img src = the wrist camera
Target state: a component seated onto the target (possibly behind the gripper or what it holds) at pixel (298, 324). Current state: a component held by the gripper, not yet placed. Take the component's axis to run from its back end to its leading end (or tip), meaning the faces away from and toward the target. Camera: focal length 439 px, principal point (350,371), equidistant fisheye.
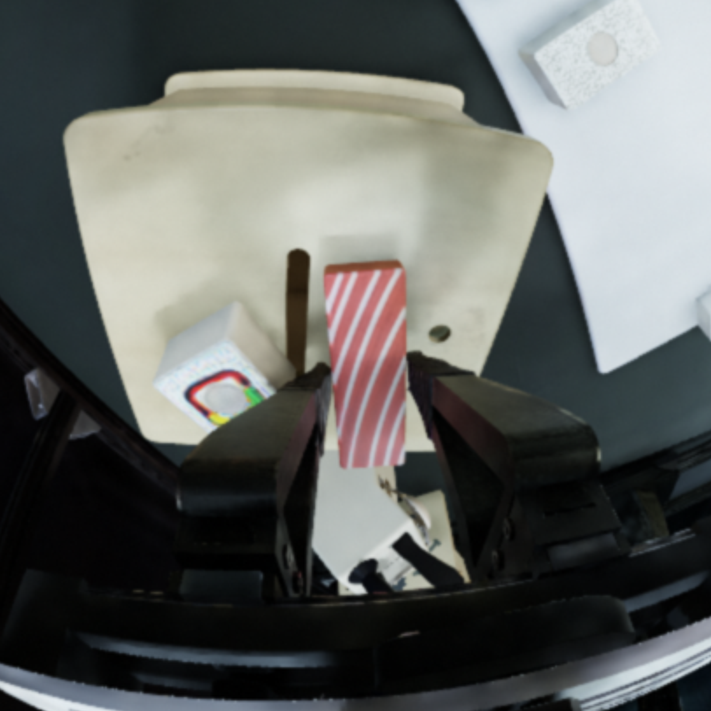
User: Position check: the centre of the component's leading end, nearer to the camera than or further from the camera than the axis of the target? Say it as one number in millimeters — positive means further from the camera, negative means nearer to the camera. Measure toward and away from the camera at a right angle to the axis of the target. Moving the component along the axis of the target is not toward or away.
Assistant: +10

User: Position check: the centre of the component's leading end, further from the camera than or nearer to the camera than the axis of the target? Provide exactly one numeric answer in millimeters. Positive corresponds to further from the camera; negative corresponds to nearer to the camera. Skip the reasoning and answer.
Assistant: +10

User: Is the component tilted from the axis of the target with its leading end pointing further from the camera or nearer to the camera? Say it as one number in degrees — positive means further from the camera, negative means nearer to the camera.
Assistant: +15.0

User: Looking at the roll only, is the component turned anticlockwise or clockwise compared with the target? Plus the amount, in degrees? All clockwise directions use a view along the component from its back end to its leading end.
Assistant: 8.6° anticlockwise

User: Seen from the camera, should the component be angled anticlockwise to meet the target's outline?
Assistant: No

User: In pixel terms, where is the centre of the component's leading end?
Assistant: (367,365)

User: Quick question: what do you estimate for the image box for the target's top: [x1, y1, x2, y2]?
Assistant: [58, 120, 562, 452]

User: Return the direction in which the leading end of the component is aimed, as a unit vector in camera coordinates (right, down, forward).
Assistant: [-0.03, -0.48, 0.87]

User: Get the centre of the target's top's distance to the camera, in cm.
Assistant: 15.5 cm

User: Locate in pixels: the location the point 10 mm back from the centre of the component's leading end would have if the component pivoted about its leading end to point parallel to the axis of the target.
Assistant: (369,386)

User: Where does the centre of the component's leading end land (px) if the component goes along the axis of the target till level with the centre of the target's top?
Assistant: (364,344)

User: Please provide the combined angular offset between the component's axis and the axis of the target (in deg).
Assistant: 15.0
